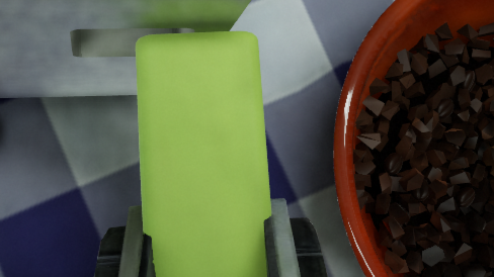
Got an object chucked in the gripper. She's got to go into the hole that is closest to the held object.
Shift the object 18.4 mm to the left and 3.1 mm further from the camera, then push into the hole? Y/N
No. Turn the object 5 deg clockwise, as seen from its tail end. Then make that move, and guide it straight in.
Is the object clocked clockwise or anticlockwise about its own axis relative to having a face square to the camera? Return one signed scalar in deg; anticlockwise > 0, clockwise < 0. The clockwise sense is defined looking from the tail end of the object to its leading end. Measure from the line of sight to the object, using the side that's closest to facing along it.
-4
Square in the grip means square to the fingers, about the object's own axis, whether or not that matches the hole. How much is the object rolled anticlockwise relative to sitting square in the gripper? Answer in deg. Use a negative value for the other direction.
-6
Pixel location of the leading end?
x=193, y=45
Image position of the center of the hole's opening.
x=130, y=43
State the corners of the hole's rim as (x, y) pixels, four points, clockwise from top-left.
x=68, y=29, x=196, y=27, x=181, y=55, x=73, y=57
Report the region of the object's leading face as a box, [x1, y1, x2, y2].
[135, 28, 257, 60]
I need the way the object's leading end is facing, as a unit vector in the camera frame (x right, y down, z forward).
[-0.06, -0.98, 0.18]
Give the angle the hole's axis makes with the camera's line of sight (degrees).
76
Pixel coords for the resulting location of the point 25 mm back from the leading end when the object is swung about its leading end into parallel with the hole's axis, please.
x=198, y=130
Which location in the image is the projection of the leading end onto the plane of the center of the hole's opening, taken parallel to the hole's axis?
x=193, y=38
